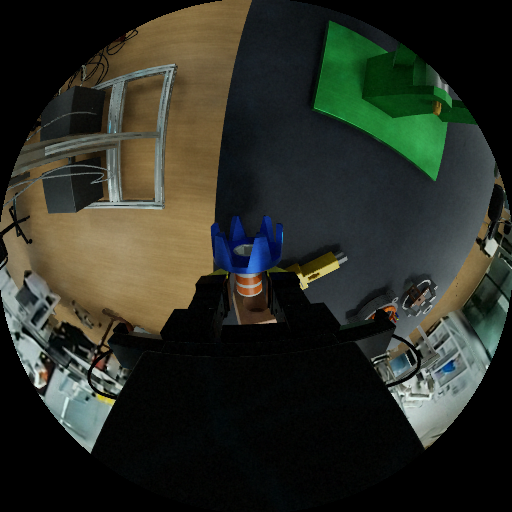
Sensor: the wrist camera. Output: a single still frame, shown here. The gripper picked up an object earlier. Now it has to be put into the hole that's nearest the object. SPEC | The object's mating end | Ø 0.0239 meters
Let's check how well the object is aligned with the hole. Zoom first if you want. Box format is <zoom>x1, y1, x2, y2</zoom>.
<zoom>150, 200, 310, 360</zoom>
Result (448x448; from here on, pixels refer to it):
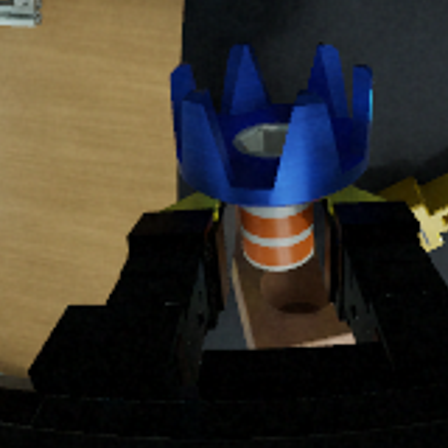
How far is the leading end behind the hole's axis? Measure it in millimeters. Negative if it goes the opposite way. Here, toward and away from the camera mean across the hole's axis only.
+1.5
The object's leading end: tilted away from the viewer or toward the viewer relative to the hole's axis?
Toward
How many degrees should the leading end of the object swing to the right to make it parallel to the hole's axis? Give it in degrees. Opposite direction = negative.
0
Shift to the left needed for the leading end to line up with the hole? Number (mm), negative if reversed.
-6.8
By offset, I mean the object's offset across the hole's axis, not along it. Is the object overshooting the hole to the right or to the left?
left
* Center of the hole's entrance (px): (299, 284)
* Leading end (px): (278, 248)
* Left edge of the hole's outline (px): (260, 285)
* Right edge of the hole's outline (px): (338, 282)
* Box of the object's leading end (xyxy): [243, 227, 313, 271]
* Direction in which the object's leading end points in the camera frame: [0.02, 0.89, 0.46]
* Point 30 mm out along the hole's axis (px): (298, 222)
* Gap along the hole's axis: 17.1 mm
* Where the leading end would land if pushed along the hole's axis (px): (280, 281)
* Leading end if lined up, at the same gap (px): (298, 250)
